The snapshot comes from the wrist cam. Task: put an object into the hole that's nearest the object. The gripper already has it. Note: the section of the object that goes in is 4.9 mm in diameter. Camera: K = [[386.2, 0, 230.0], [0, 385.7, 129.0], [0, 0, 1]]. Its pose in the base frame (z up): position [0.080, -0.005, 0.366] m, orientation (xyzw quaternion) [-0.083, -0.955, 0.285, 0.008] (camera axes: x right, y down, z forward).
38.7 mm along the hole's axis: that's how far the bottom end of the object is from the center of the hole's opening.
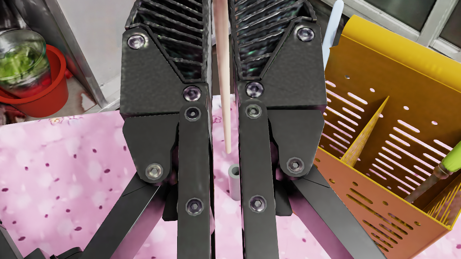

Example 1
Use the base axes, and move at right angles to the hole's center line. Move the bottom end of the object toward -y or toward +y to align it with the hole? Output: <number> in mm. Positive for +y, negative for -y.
-1
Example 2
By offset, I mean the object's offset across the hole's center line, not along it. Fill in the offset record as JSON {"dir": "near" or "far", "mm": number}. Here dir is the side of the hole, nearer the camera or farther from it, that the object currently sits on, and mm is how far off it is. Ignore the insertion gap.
{"dir": "near", "mm": 2}
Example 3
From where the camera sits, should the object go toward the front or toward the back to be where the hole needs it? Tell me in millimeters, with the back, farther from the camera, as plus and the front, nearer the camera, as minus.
+2 mm
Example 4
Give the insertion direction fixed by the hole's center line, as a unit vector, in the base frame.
[0.00, 0.00, -1.00]
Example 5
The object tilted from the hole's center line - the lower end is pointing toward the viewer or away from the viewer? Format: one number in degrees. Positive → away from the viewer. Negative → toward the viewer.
6
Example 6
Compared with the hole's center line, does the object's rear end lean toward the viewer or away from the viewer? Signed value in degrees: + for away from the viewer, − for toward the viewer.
-6
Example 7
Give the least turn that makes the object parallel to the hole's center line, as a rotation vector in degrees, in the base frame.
[6, 0, 0]
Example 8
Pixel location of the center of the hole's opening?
x=236, y=171
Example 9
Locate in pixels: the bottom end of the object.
x=228, y=151
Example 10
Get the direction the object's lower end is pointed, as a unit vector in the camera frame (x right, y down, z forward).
[0.02, 0.45, 0.89]
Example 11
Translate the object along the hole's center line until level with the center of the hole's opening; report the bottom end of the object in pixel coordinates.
x=229, y=173
